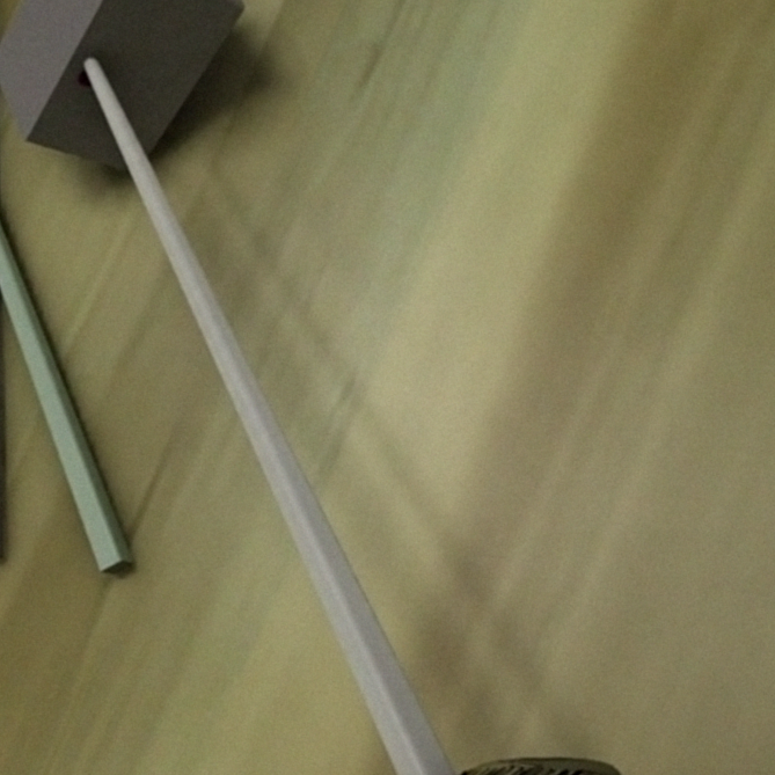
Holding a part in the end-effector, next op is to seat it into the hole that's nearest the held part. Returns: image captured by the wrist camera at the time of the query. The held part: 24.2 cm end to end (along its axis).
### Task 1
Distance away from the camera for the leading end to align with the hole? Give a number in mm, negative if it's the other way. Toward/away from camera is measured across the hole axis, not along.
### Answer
5.5

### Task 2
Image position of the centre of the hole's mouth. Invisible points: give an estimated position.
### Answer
(87, 78)

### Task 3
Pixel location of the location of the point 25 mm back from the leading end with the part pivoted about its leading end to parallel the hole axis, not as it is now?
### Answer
(122, 130)

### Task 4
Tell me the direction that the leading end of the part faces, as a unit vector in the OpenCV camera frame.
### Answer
[-0.43, -0.80, 0.42]

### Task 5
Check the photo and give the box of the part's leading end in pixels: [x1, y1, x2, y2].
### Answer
[83, 56, 98, 70]

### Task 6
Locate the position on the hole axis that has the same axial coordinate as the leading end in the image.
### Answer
(89, 82)

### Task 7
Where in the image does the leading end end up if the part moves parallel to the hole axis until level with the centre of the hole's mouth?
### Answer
(89, 59)

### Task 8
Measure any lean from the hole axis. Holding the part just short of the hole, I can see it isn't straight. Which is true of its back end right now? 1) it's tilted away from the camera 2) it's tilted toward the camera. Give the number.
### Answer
2

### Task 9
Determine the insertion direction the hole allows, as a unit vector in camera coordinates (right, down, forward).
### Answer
[-0.44, -0.86, 0.26]

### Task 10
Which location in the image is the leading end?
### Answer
(90, 63)
